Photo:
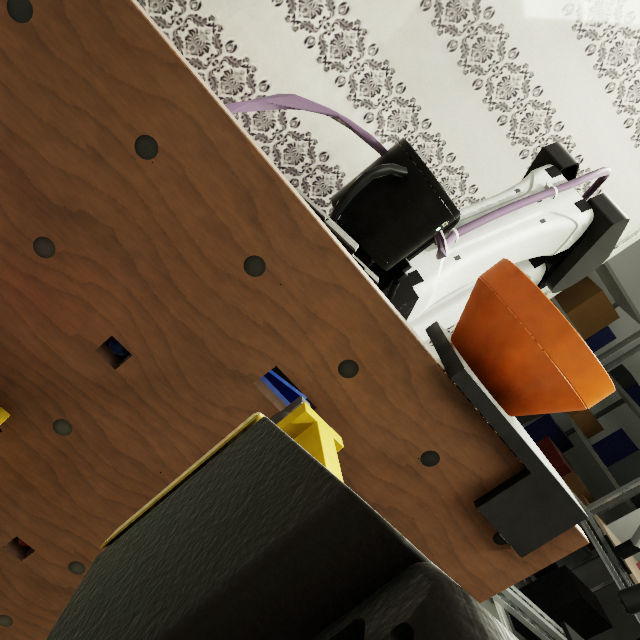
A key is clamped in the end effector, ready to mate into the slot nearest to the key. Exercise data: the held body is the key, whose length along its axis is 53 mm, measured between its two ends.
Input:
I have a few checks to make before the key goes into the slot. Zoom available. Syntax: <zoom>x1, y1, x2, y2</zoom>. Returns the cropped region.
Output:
<zoom>220, 310, 390, 480</zoom>
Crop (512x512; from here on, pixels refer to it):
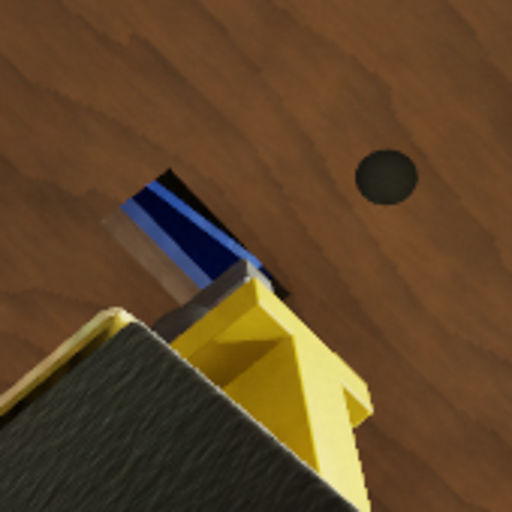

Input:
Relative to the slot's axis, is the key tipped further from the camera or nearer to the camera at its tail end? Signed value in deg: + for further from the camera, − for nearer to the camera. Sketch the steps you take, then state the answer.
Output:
If it were straight, the key would be seen about 32° from end-on
It's seen about 31° from end-on
Its tail end leans 32 - 31 = 1° nearer to the camera, so its leading end points further from the camera
Final answer: -1

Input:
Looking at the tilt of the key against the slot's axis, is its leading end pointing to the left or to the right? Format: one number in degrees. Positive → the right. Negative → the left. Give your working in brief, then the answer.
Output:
Leading end at (189, 324)
10 mm back along its center line: (195, 387)
If it were straight, that would be at (179, 389)
The difference has a component of 15.0 px to the right
At about 12.09 px/mm, that's 15.0 / 12.09 = 1.2 mm
Its tail end leans asin(1.2 / 10) = 7° that way, so its leading end points to the left
Final answer: -7

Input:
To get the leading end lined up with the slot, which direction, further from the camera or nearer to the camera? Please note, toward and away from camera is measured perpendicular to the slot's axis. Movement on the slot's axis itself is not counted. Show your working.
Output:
Leading end at (189, 324), slot at (196, 258)
Gap along the axis ≈ 16.6 mm
Pushed straight in, it lands at (204, 233)
Its miss has a component of 25.2 px nearer to the camera
Scale that way ≈ 8.98 px/mm
Offset = 25.2 / 8.98 = 2.8 mm
Final answer: further

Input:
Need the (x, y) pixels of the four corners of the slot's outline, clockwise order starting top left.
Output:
(101, 221), (169, 169), (289, 294), (221, 343)

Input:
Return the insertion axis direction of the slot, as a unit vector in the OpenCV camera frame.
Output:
[0.02, -0.37, 0.93]

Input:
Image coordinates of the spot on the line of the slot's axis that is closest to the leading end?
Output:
(181, 350)

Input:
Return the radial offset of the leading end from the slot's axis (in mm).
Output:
2.8 mm
